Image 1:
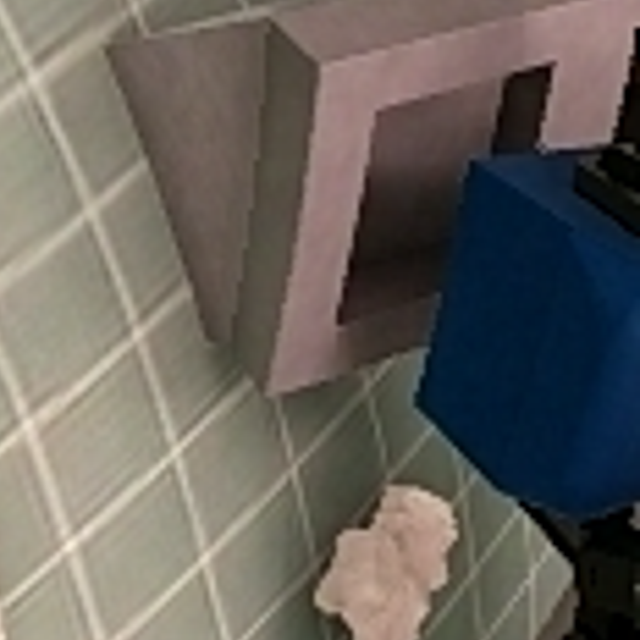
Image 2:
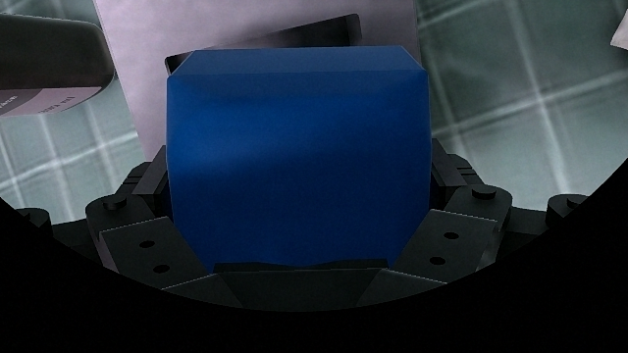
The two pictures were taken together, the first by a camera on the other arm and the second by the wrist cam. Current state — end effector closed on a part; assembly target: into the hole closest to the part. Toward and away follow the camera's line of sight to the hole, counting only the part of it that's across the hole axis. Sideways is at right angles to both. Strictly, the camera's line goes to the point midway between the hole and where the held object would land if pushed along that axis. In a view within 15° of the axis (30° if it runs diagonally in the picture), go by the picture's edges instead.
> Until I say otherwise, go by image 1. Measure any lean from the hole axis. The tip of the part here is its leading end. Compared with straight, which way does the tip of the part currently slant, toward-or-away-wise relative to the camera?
Away from the camera
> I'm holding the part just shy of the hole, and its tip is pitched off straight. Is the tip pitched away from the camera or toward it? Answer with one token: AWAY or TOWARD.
AWAY
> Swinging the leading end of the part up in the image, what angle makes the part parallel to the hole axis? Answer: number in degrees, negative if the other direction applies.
11
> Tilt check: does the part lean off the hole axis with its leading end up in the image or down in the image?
Down
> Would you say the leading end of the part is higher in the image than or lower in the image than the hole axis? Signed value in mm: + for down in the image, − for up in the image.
-1.7
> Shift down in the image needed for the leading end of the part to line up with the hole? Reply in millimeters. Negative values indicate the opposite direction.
1.7
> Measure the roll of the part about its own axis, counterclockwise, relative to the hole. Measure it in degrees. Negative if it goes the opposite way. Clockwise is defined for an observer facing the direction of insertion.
-10
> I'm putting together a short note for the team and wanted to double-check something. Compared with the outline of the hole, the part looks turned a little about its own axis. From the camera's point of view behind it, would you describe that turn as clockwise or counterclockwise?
Clockwise
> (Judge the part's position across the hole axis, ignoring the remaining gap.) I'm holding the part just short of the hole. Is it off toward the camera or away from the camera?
It's off away from the camera.
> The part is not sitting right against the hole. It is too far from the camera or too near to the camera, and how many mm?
Too far from the camera, by 2.5 mm.
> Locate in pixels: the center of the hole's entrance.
(448, 197)
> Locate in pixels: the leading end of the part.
(520, 274)
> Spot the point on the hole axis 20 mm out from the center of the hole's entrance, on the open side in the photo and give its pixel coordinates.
(490, 247)
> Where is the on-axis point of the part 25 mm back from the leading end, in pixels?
(584, 326)
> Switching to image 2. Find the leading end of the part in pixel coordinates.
(300, 148)
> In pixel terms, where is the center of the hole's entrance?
(283, 127)
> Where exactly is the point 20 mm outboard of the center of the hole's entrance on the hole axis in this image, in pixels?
(294, 146)
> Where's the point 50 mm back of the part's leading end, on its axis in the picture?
(301, 217)
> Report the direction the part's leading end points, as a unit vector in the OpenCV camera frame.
[-0.02, -0.37, 0.93]
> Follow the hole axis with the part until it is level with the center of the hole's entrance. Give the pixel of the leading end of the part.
(282, 119)
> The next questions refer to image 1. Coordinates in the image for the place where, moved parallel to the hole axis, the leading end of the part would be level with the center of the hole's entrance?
(455, 196)
